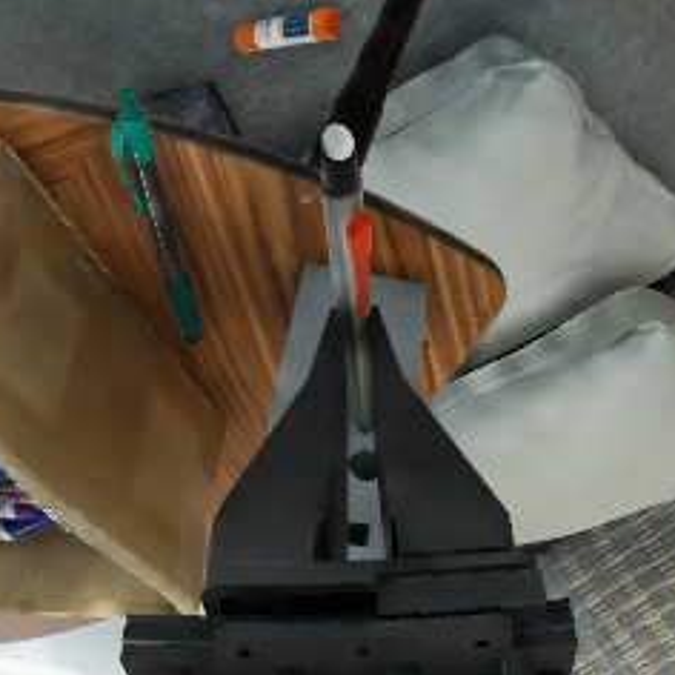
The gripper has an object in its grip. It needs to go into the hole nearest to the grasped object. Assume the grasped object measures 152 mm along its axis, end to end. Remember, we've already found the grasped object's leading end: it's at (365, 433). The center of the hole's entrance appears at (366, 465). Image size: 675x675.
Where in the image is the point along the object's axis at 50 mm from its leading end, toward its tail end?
(359, 371)
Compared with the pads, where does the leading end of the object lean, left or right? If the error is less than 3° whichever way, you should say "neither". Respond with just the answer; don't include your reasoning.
neither
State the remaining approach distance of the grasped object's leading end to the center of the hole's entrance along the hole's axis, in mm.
6.7 mm
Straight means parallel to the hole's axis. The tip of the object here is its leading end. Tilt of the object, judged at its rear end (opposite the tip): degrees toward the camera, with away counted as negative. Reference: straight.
13°
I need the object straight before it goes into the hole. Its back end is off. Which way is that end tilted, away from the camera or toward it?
Toward the camera.
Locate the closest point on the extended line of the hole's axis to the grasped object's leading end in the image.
(369, 455)
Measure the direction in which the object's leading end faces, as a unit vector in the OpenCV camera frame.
[0.01, 0.56, 0.83]
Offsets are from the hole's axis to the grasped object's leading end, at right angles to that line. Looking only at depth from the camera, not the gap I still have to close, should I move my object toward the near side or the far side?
Toward the near side.
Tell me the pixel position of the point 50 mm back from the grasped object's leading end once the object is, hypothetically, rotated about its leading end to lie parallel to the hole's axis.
(388, 343)
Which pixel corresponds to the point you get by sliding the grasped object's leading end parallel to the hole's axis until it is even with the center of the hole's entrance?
(363, 443)
